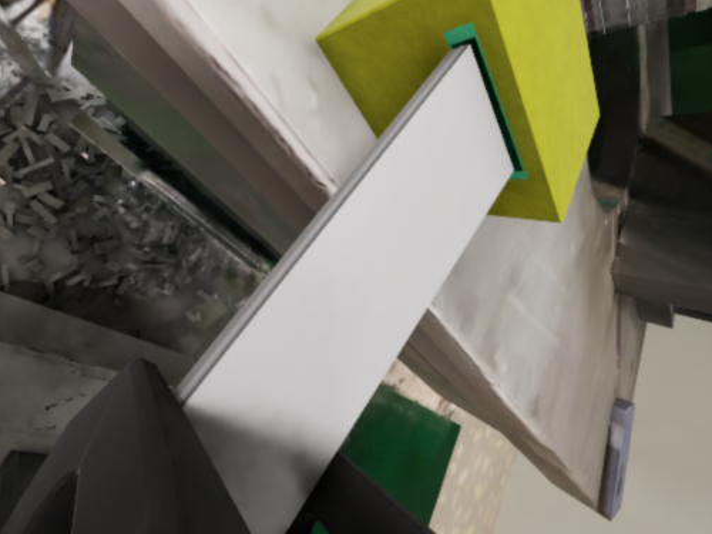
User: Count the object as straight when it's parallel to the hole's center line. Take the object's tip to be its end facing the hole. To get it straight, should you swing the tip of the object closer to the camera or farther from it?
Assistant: farther
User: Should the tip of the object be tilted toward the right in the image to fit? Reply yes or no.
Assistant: no
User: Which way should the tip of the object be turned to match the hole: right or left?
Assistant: Left
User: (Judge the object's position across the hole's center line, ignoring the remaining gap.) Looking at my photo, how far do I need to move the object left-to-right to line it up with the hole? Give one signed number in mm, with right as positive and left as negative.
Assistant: +0.6 mm
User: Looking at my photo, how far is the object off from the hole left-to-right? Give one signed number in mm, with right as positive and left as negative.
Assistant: -0.6 mm
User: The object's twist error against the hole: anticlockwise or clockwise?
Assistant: The twist error is clockwise.
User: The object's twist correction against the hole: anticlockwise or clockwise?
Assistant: The twist correction is anticlockwise.
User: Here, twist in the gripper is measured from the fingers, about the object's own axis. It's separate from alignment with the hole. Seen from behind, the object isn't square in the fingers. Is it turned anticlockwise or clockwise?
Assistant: clockwise
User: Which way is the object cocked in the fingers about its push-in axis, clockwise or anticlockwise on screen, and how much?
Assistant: clockwise, 2°
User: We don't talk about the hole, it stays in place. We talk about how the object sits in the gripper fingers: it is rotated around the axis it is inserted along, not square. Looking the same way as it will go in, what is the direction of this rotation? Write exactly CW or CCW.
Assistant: CW
